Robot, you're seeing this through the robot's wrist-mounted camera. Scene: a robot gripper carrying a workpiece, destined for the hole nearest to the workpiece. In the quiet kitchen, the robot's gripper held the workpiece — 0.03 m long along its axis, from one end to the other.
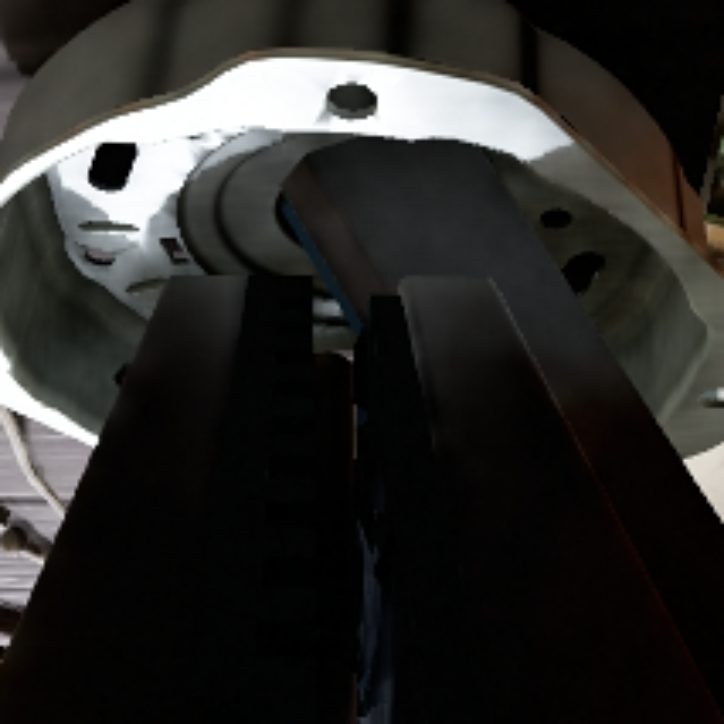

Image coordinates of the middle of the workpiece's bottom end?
(325, 359)
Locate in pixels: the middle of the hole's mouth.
(351, 102)
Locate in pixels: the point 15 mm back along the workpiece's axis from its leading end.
(324, 555)
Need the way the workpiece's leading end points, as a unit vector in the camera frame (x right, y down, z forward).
[0.01, -0.94, 0.35]
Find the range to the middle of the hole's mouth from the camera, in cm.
10.2 cm
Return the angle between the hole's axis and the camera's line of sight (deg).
48
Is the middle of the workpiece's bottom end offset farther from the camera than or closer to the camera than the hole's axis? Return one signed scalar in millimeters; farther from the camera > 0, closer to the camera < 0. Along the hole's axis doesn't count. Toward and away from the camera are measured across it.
-1.9
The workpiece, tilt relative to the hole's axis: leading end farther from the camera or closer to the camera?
closer
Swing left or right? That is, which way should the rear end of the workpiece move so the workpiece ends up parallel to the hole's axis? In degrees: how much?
5° left
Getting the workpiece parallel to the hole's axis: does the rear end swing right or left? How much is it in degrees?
5° left
